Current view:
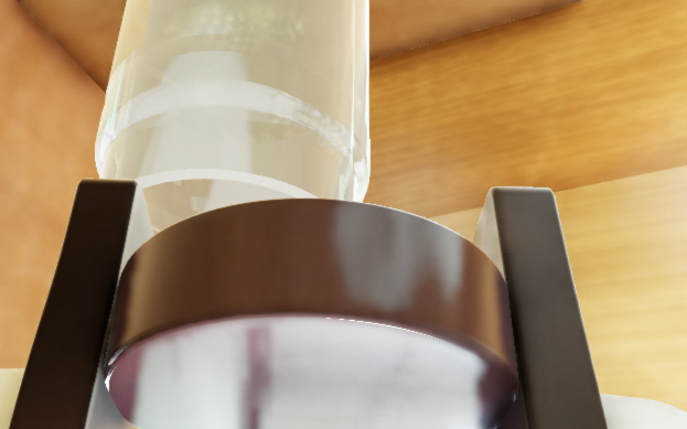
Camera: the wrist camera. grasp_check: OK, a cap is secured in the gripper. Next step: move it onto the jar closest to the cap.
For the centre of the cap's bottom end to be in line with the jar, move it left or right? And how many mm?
12 mm left
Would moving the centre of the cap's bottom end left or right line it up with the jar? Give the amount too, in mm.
12 mm left
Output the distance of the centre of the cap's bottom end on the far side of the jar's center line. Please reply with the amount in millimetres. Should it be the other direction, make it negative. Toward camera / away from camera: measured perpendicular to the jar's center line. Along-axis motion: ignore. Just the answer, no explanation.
-15
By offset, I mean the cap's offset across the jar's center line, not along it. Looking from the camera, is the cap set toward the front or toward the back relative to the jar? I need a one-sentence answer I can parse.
It is set toward the front.
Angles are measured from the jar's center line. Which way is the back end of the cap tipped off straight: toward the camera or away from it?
The back end is tipped toward the camera.
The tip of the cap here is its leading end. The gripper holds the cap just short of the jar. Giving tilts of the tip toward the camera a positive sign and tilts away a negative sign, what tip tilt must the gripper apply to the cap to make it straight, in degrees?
+4°
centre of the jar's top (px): x=224, y=248
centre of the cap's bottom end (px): x=309, y=312
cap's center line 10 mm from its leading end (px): x=307, y=393
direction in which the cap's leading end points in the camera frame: [0.06, -0.84, 0.54]
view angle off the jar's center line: 61°
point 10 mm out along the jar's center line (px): x=218, y=310
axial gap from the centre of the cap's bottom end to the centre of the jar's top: 16 mm
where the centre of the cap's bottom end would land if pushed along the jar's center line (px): x=313, y=195
